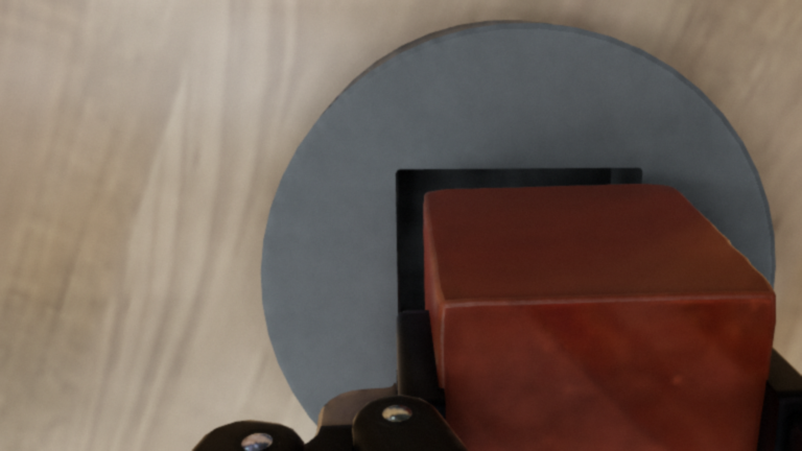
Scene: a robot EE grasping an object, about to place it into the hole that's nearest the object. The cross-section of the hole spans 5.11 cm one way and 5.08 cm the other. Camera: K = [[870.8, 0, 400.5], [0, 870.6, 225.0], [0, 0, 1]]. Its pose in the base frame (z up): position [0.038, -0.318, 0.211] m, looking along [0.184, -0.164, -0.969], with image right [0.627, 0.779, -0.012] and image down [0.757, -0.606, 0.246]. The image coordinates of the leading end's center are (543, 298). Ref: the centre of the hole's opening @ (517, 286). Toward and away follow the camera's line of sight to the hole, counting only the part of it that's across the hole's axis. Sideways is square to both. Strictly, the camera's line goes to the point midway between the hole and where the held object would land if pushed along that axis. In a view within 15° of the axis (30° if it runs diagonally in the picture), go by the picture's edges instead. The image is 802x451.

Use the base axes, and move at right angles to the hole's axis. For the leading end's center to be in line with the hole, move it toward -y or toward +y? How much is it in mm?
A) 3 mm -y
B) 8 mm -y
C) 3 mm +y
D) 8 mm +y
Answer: A
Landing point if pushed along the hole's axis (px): (540, 291)
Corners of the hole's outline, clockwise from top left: (395, 169), (643, 166), (630, 396), (399, 398)

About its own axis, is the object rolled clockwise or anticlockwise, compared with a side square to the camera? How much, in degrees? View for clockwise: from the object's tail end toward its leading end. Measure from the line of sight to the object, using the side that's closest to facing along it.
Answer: 20 degrees clockwise

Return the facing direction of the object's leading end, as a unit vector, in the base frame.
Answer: [-0.11, 0.06, -0.99]
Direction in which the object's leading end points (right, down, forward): [-0.01, -0.36, 0.93]
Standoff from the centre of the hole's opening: 4 mm

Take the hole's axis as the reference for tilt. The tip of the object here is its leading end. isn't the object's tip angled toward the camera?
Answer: yes

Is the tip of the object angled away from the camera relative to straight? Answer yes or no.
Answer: no

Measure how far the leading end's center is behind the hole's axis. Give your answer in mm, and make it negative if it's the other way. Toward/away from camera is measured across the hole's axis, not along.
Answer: 3

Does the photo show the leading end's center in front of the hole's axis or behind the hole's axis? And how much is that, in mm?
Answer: 3 mm behind

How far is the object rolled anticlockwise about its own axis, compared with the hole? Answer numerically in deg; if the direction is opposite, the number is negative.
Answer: 1
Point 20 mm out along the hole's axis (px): (529, 319)
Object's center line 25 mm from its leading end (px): (566, 358)

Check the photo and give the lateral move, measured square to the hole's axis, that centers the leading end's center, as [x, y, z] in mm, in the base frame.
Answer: [-4.0, -3.3, 0.0]

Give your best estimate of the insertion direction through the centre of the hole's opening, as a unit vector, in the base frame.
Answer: [0.00, 0.00, -1.00]

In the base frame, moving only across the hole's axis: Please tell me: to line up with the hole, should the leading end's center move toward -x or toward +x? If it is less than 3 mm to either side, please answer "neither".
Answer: -x
